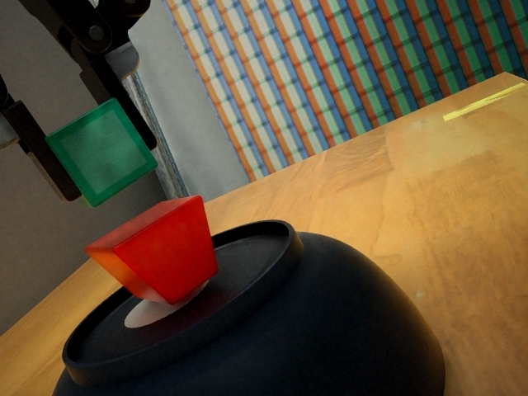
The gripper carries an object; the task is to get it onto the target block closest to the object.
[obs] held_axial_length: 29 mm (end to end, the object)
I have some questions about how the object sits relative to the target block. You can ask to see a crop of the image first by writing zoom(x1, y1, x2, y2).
zoom(70, 90, 260, 280)
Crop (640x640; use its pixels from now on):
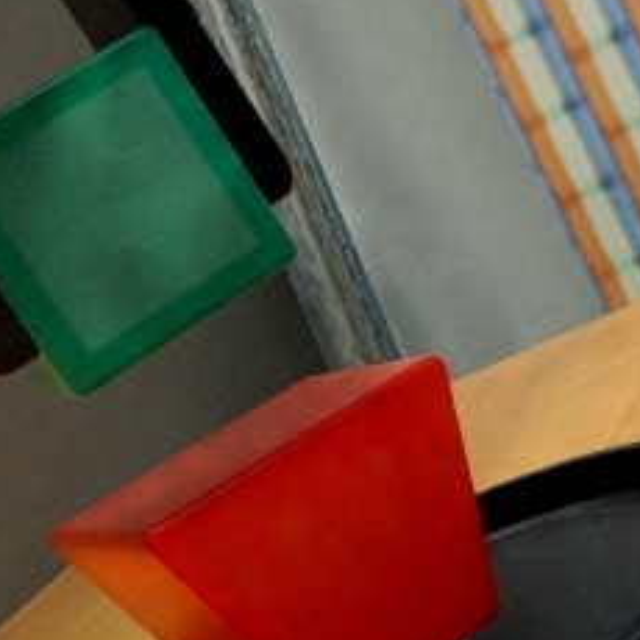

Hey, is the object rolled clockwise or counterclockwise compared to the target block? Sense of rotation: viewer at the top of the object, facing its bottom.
Clockwise

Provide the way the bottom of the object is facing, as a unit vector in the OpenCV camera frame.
[0.50, 0.83, 0.25]

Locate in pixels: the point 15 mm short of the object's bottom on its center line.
(94, 216)

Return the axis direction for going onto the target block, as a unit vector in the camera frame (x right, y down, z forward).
[0.44, 0.87, 0.21]

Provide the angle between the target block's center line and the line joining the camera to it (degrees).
82

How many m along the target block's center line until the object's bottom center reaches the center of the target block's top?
0.016 m

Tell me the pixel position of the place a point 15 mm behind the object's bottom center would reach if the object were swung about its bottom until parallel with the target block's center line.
(103, 210)

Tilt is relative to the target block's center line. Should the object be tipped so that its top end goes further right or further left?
right

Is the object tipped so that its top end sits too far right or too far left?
left

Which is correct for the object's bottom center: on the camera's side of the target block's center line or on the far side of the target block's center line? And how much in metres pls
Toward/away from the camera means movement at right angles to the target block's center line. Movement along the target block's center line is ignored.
Unclear from this view: somewhere between 0.012 m to the camera's side and 0.002 m to the camera's side. I'd look again from closer, or from another side.

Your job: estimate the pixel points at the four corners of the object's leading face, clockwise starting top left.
(44, 397), (246, 266), (305, 254), (80, 402)

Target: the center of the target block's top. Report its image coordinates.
(236, 444)

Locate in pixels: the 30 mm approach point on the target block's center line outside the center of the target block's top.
(107, 215)

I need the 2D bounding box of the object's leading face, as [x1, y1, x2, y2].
[44, 254, 305, 402]
